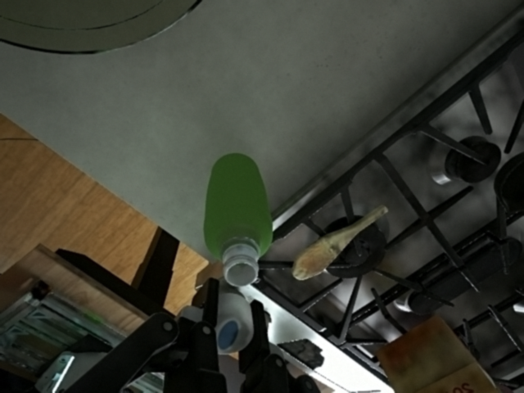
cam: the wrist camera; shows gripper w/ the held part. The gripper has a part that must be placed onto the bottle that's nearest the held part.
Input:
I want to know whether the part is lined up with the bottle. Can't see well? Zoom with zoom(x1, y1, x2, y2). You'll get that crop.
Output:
zoom(130, 190, 290, 350)
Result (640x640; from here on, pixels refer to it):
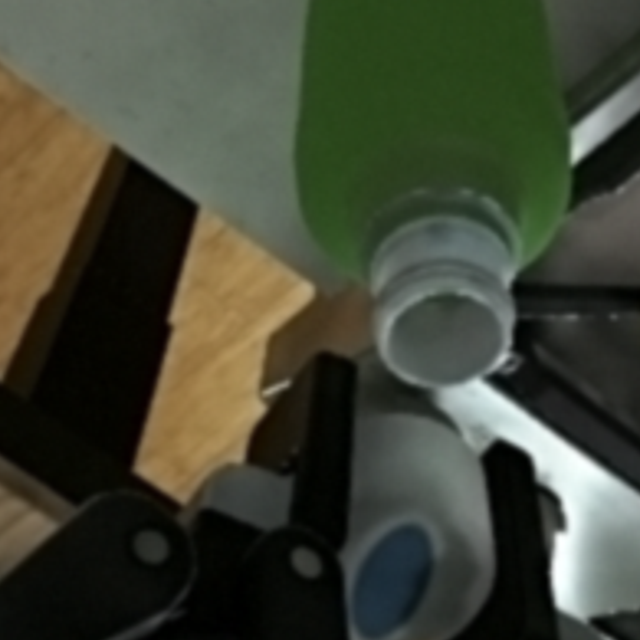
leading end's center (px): x=387, y=494
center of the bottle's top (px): x=445, y=339
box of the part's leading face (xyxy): [288, 412, 484, 572]
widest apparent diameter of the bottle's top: 136 px
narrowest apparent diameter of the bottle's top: 103 px
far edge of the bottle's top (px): x=445, y=390
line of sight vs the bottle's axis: 42.5°
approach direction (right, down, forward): [-0.10, -0.45, 0.89]
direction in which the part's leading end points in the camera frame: [-0.15, -0.32, 0.94]
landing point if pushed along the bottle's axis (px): x=390, y=313
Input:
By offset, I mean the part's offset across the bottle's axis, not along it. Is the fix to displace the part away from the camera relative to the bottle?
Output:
Yes
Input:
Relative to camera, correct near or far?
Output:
Far
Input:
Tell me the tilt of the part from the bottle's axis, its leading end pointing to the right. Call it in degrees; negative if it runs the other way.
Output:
-2.5
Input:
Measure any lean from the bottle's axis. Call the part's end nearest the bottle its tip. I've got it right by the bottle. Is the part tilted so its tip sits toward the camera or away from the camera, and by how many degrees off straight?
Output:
Tip away from the camera, 8.0°
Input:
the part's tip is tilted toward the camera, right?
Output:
no
